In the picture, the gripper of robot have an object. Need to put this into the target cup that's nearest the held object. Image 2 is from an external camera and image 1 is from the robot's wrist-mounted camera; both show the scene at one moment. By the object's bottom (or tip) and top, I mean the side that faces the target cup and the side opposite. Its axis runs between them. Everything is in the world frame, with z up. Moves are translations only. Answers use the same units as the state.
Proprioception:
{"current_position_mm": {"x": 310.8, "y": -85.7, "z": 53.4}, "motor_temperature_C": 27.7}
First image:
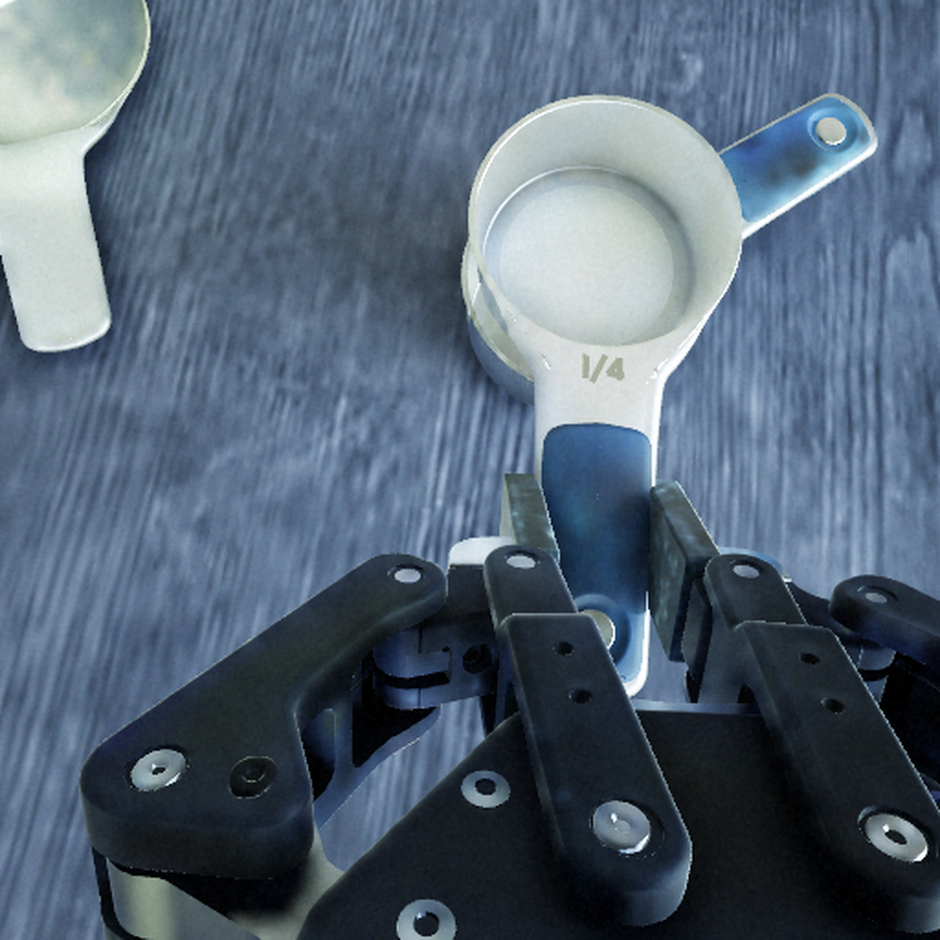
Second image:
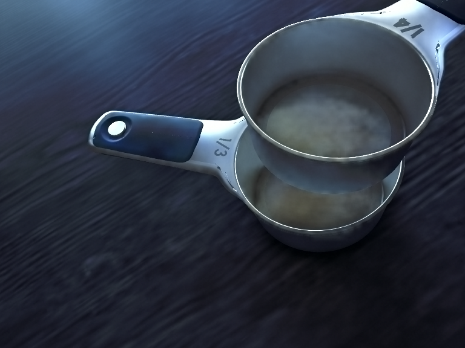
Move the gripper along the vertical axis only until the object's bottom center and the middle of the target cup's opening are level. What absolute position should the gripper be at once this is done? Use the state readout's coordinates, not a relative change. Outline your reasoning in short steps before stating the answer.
Now at {"x": 310.8, "y": -85.7, "z": 53.4}
Move by {"x": 0.0, "y": 0.0, "z": -14.5}
x: 310.8 + 0.0 = 310.8
y: -85.7 + 0.0 = -85.7
z: 53.4 - 14.5 = 38.9
Answer: {"x": 310.8, "y": -85.7, "z": 38.9}
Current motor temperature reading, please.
27.7 C
